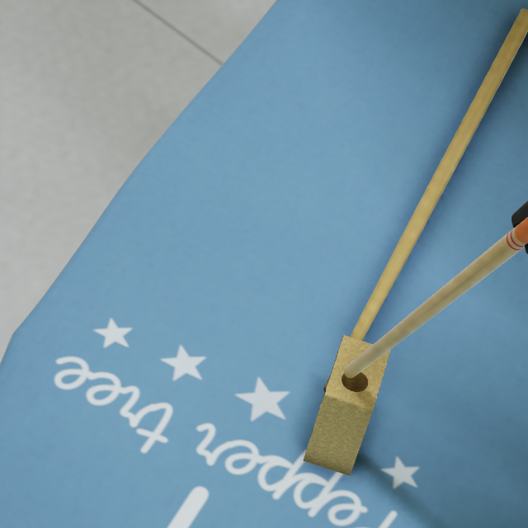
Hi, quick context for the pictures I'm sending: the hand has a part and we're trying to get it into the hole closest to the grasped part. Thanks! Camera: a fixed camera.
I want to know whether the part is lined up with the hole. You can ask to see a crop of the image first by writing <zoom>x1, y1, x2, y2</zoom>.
<zoom>300, 270, 430, 400</zoom>
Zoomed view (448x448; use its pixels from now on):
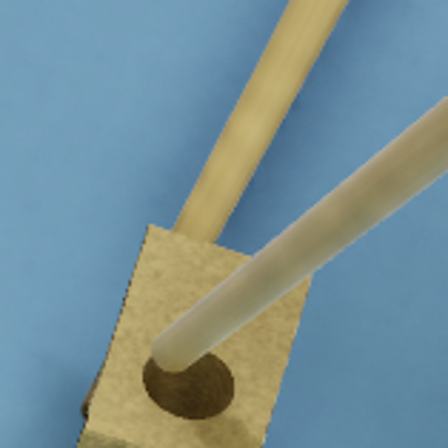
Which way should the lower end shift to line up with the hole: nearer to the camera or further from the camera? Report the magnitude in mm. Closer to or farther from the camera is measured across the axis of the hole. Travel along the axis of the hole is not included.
further, 1 mm
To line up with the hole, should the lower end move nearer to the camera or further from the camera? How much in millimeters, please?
further, 1 mm
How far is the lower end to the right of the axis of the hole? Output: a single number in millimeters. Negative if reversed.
-3
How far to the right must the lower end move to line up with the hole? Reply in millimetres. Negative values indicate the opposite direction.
3
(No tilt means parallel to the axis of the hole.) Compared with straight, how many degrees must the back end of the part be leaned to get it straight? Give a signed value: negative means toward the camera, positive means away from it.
+19°
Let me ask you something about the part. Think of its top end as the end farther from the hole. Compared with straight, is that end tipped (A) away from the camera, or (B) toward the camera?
B
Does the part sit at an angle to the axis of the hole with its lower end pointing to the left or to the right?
left
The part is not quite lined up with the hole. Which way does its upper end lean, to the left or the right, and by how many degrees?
To the right, 13°
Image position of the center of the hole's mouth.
(188, 382)
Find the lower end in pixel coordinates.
(170, 353)
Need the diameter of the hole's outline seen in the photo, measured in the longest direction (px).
95 px
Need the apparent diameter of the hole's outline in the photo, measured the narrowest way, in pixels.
72 px
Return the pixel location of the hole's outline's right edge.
(233, 397)
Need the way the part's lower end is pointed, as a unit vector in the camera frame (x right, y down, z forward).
[-0.27, 0.30, 0.92]
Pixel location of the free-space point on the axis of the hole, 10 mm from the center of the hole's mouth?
(209, 320)
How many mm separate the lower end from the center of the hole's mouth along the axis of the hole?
5 mm
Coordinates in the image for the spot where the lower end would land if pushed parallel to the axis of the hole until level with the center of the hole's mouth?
(160, 381)
